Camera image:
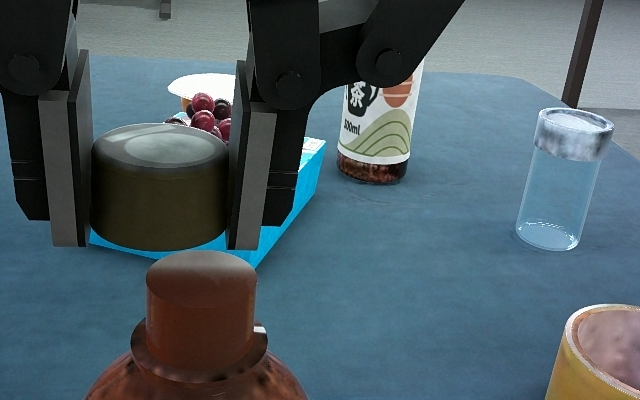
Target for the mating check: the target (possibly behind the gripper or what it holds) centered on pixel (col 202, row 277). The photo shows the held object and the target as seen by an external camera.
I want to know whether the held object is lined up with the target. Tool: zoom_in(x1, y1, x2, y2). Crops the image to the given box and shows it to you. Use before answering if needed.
zoom_in(20, 50, 320, 350)
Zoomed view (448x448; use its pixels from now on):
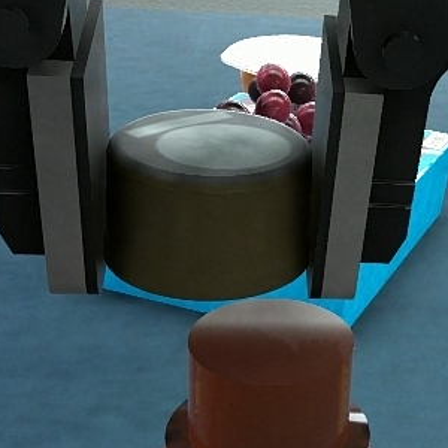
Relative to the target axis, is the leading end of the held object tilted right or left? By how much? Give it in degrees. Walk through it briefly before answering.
Leading end at [209, 251]
10 mm back along its center line: [210, 191]
If it were straight, that would be at [209, 191]
The difference has a component of 1.1 px right
At about 6.92 px/mm, that's 1.1 / 6.92 = 0.2 mm
Its upper end leans asin(0.2 / 10) = 1° that way, so its leading end points left
Final answer: 1° left
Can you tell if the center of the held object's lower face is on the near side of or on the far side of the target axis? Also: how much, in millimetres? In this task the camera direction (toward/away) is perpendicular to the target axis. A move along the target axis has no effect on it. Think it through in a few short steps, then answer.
Leading end at [209, 251], target at [272, 339]
Gap along the axis ≈ 11.1 mm
Pushed straight on, it lands at [209, 315]
Its miss has a component of 24.0 px to the far side
Scale that way ≈ 3.38 px/mm
Offset = 24.0 / 3.38 = 7.1 mm
Final answer: 7.1 mm to the far side
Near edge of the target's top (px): [273, 386]
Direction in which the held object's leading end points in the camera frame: [-0.11, 0.90, 0.42]
